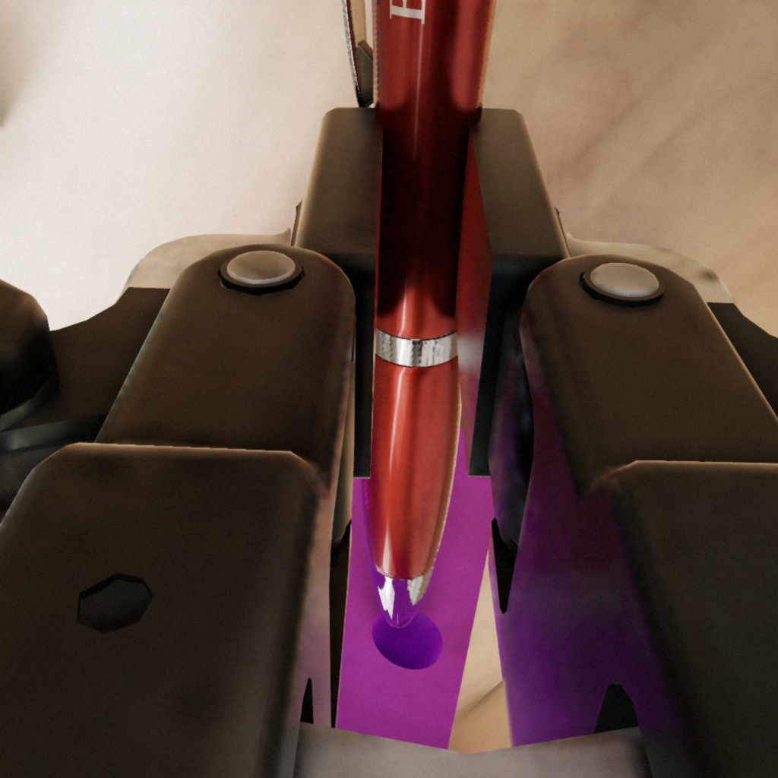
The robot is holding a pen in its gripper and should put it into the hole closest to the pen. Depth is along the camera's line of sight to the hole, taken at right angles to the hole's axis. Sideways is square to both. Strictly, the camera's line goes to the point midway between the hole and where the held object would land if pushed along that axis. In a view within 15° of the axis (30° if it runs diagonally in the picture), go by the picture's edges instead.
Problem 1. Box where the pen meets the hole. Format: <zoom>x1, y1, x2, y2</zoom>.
<zoom>270, 370, 640, 740</zoom>
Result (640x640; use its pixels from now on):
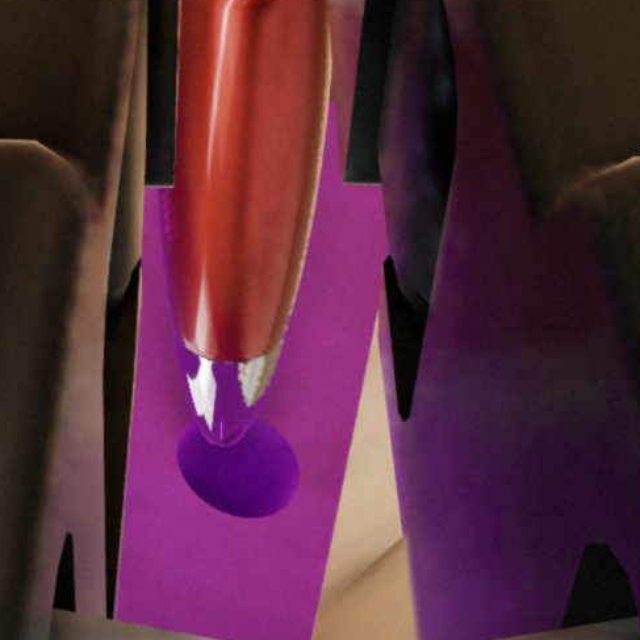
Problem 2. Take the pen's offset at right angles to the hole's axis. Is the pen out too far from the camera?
No
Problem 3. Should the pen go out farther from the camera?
Yes
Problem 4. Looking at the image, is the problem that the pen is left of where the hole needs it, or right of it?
It's left of it.
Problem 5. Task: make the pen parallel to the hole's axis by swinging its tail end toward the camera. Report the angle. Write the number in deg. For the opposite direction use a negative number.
-5
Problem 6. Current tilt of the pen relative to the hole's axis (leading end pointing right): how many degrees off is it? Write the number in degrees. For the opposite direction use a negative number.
13
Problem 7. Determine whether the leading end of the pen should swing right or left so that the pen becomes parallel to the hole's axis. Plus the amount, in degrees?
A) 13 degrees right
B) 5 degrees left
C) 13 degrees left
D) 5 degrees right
C
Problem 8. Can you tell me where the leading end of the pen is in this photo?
(222, 432)
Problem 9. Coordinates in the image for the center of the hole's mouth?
(238, 462)
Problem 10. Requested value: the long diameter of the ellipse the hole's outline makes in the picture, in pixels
129 px
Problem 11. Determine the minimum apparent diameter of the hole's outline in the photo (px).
100 px
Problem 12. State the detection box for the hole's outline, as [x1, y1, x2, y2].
[176, 409, 299, 517]
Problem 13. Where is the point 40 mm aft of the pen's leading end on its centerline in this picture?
(245, 91)
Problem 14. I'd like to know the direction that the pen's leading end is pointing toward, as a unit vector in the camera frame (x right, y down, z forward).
[-0.04, 0.80, 0.59]
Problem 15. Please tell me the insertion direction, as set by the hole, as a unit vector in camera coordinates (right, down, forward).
[-0.28, 0.77, 0.57]
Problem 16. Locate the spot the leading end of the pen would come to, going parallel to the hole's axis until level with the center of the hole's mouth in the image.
(201, 478)
